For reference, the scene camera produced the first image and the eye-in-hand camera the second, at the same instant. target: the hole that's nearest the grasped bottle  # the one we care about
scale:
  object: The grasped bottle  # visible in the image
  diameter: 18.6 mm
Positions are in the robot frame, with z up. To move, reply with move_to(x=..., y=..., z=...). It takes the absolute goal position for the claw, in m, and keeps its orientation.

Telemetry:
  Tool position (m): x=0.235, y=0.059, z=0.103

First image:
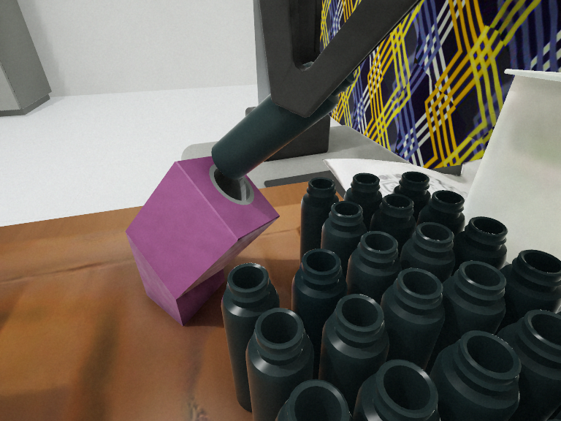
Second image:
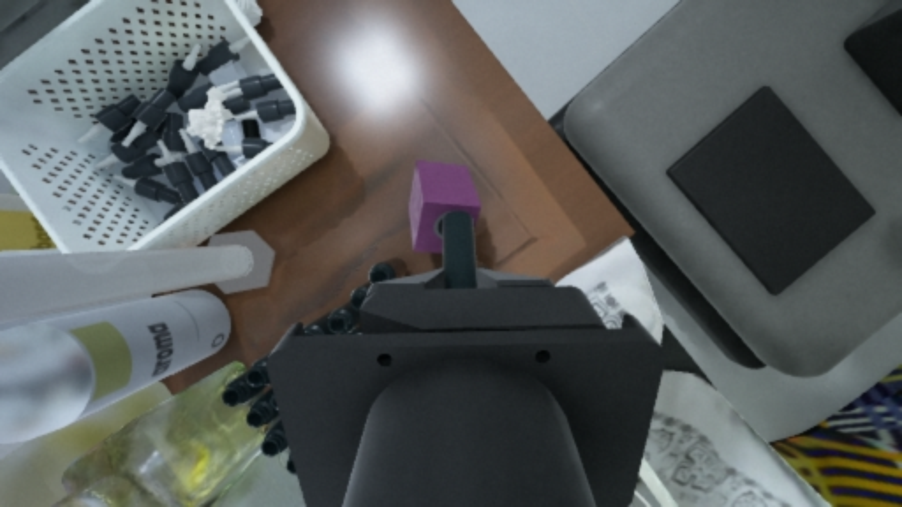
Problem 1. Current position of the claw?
x=0.235, y=0.059, z=0.103
